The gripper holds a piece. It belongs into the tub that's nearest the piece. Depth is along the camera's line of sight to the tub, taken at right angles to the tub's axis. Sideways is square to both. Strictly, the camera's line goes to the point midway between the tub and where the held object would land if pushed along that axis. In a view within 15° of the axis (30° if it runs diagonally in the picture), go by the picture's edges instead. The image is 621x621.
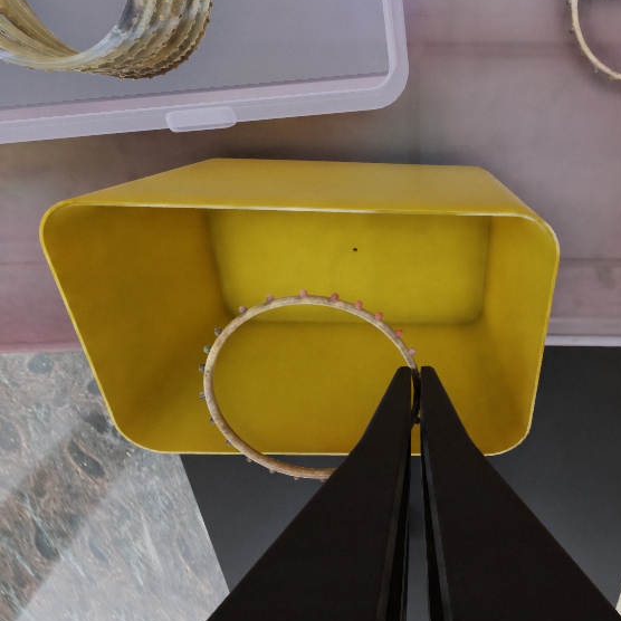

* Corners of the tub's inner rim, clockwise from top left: [32, 202], [561, 215], [520, 453], [126, 448]

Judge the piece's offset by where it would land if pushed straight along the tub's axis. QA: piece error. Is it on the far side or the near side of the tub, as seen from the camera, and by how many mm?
Far side, 5 mm

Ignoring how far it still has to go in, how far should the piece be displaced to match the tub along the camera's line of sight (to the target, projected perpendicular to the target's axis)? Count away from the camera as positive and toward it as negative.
-5 mm
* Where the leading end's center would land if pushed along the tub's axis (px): [324, 364]
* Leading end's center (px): [315, 390]
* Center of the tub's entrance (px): [314, 347]

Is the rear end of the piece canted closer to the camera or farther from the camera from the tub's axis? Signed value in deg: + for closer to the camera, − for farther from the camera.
5.8

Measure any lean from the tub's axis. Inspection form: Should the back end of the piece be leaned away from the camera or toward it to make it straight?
The back end should be leaned 5.8° away from the camera.
